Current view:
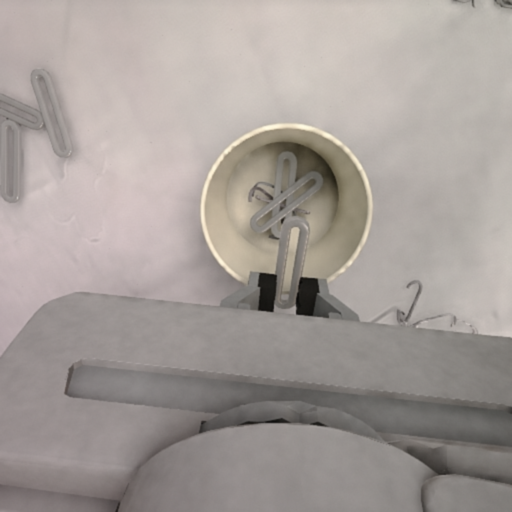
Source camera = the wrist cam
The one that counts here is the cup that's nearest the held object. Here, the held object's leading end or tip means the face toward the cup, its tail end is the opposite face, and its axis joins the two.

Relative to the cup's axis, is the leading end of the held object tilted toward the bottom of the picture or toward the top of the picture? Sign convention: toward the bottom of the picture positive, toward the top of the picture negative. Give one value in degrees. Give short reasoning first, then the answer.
Leading end at [289, 264]
10 mm back along its center line: [289, 276]
If it were straight, that would be at [290, 270]
The difference has a component of 6.5 px toward the bottom of the picture
At about 1.88 px/mm, that's 6.5 / 1.88 = 3.5 mm
Its tail end leans asin(3.5 / 10) = 20° that way, so its leading end points toward the top of the picture
=> -20
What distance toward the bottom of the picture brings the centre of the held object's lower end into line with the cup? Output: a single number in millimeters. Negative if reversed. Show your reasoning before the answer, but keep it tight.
Leading end at [289, 264], cup at [285, 214]
Gap along the axis ≈ 15.9 mm
Pushed straight in, it lands at [288, 256]
Its miss has a component of 41.8 px toward the bottom of the picture
Scale that way ≈ 1.74 px/mm
Offset = 41.8 / 1.74 = 24.0 mm
=> -24.0
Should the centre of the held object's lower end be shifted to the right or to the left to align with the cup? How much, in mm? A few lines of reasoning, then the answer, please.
Leading end at [289, 264], cup at [285, 214]
Gap along the axis ≈ 15.9 mm
Pushed straight in, it lands at [288, 256]
Its miss has a component of 4.1 px to the right
Scale that way ≈ 1.78 px/mm
Offset = 4.1 / 1.78 = 2.3 mm
=> 2.3 mm left
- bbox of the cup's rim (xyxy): [204, 128, 368, 290]
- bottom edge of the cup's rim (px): [283, 291]
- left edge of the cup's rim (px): [203, 213]
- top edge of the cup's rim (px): [287, 127]
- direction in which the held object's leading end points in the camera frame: [0.08, -0.59, 0.81]
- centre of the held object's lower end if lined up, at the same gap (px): [286, 219]
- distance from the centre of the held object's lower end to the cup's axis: 24.1 mm
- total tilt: 20°
